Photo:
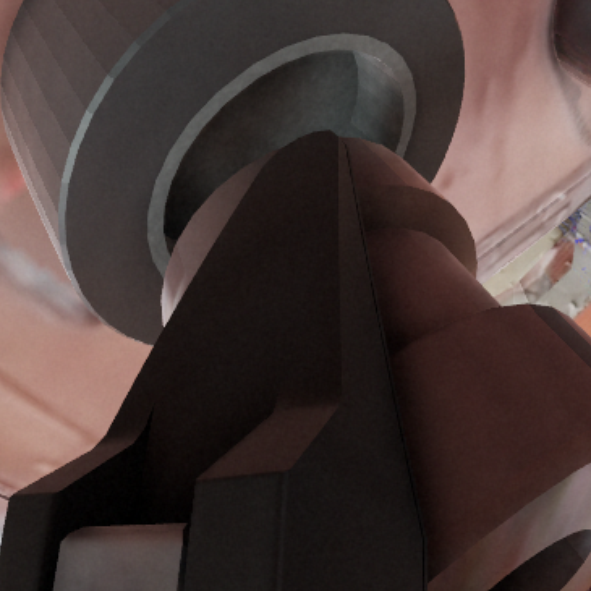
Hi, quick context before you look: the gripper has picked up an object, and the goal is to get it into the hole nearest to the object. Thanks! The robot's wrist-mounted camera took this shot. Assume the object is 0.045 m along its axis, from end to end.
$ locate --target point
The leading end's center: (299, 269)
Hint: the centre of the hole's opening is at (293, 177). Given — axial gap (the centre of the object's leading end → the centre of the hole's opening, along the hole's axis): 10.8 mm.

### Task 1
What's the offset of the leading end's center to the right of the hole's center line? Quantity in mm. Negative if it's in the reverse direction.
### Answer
-7.1
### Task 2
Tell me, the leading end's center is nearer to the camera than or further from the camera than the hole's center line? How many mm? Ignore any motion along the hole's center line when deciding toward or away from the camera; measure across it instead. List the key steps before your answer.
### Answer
Leading end at (299, 269), hole at (293, 177)
Gap along the axis ≈ 10.8 mm
Pushed straight in, it lands at (252, 216)
Its miss has a component of 0.3 px further from the camera
Scale that way ≈ 5.0 px/mm
Offset = 0.3 / 5.0 = 0.1 mm
=> 0.1 mm further
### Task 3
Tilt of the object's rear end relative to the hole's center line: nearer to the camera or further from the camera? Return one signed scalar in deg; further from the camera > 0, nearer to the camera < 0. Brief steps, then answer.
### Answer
If it were straight, the object would be seen about 57° from end-on
It's seen about 40° from end-on
Its rear end leans 57 - 40 = 17° nearer to the camera, so its leading end points further from the camera
=> -17
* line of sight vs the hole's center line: 50°
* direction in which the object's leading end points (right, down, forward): [-0.54, -0.51, 0.67]
